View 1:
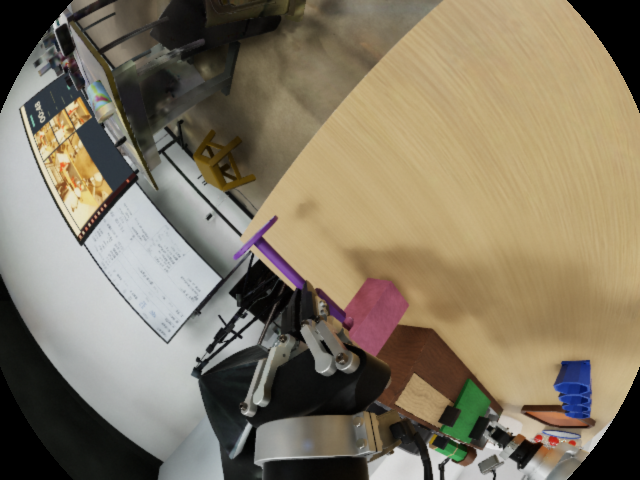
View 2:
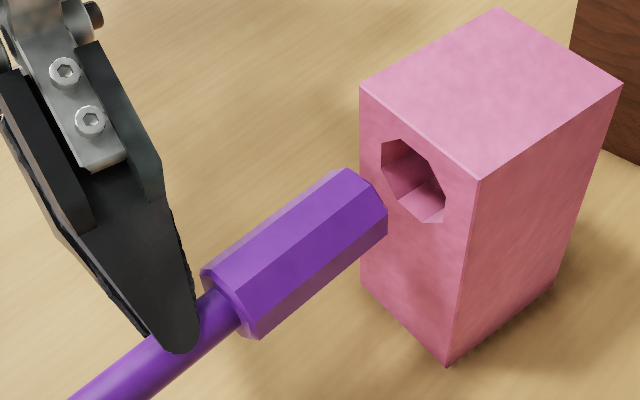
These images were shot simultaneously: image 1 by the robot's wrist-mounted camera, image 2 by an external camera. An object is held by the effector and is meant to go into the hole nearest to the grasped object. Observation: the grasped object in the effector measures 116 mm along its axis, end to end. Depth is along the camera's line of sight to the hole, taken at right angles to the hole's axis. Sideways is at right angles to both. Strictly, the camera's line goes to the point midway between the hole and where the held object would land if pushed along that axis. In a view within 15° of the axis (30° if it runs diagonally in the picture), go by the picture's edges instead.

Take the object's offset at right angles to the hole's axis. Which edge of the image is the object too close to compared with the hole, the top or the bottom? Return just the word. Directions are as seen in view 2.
top

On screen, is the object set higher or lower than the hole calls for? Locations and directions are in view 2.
higher

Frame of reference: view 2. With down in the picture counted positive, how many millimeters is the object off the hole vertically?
-3 mm

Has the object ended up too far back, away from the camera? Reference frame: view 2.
Yes

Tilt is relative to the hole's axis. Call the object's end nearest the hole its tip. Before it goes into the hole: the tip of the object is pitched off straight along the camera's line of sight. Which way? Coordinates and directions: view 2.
Away from the lens

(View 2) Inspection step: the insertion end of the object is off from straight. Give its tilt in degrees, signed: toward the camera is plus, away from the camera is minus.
-2°

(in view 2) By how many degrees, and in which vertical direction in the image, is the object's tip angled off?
5° up
